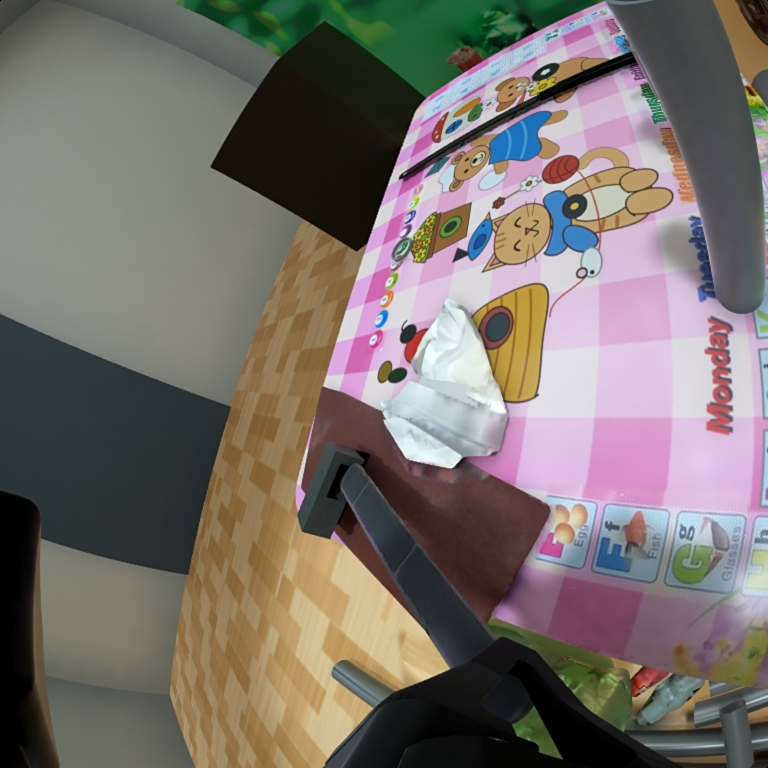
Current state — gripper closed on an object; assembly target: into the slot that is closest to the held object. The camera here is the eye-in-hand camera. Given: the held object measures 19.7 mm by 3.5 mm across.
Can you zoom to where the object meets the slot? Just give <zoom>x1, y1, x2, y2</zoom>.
<zoom>280, 410, 390, 520</zoom>
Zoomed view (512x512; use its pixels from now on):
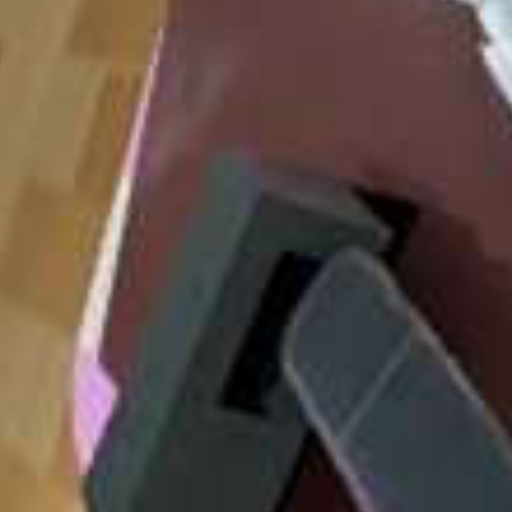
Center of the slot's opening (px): (277, 336)
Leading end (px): (317, 291)
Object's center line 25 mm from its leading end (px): (368, 371)
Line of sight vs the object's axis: 29.1°
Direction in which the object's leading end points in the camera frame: [-0.34, -0.20, 0.92]
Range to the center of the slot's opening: 24.7 cm
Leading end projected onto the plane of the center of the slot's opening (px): (315, 288)
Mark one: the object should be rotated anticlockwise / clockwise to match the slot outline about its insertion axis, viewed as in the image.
anticlockwise
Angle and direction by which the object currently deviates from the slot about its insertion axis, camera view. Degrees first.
10.5° clockwise
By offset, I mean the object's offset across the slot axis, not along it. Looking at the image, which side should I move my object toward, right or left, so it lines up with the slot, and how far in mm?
Left, 5.8 mm
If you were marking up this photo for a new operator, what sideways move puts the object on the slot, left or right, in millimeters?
Left, 5.8 mm
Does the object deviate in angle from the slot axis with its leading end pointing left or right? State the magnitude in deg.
1.0° left
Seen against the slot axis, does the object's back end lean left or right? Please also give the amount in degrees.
1.0° right
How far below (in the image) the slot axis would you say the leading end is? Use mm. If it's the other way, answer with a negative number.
-6.6
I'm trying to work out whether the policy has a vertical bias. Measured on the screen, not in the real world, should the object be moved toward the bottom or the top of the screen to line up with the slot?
Bottom
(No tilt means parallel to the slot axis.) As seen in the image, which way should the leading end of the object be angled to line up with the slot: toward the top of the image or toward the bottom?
bottom
